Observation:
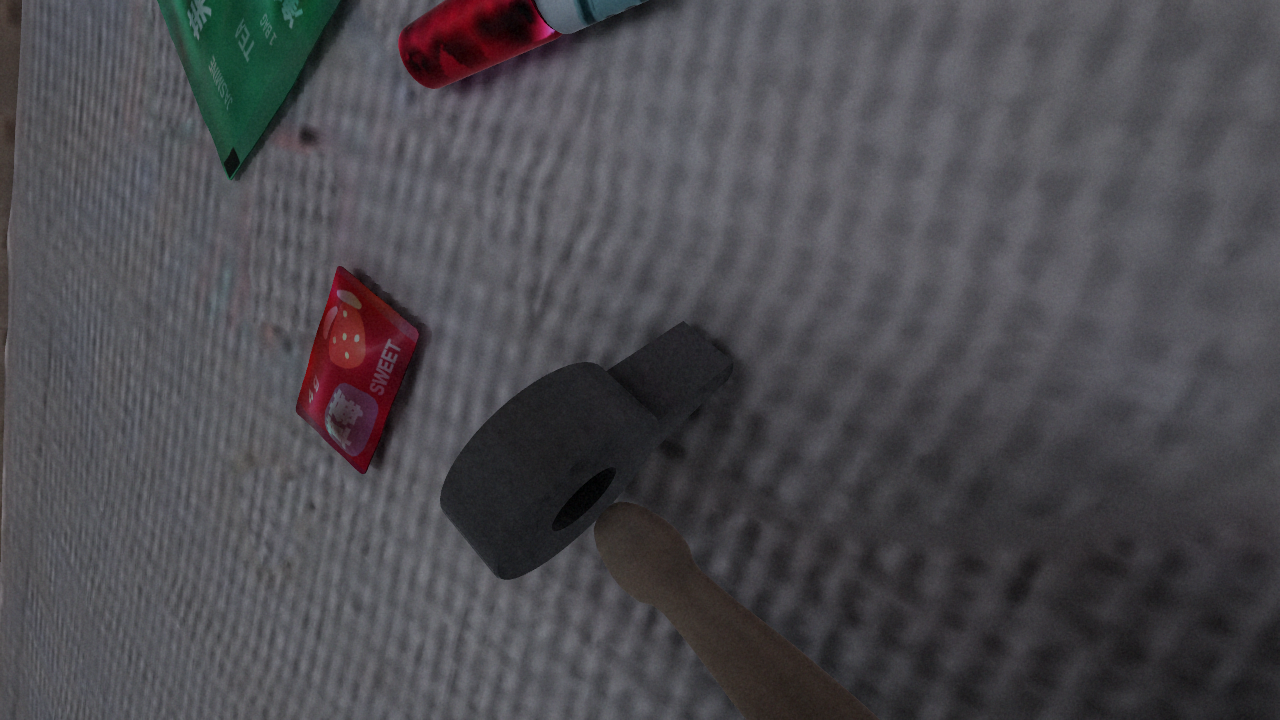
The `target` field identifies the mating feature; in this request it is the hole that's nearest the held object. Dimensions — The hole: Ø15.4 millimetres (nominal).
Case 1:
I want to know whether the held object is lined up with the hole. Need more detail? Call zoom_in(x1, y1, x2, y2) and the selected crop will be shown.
zoom_in(510, 350, 880, 720)
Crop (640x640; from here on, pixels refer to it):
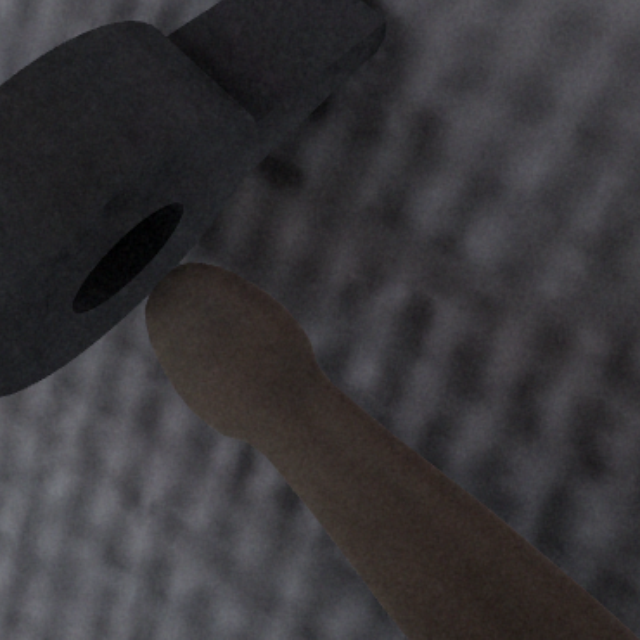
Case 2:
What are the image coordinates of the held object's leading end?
[161, 279]
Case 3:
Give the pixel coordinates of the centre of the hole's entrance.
[129, 258]
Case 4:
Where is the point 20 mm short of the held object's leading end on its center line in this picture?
[305, 426]
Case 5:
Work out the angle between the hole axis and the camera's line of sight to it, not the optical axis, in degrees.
76
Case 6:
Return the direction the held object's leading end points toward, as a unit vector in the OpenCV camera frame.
[-0.72, -0.64, 0.28]
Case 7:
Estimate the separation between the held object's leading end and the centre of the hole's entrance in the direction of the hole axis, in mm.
4.1
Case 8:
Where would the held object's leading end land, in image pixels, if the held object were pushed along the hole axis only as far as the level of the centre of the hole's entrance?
[135, 252]
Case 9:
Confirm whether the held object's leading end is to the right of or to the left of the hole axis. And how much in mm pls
0.8 mm right
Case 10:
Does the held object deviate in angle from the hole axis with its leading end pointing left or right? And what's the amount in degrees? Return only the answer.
1 degree left
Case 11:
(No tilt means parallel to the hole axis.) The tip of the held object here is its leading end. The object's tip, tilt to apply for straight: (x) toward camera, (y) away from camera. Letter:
y
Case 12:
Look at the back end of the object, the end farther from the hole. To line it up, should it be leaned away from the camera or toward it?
Toward it
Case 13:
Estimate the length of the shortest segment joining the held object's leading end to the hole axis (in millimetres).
0.8
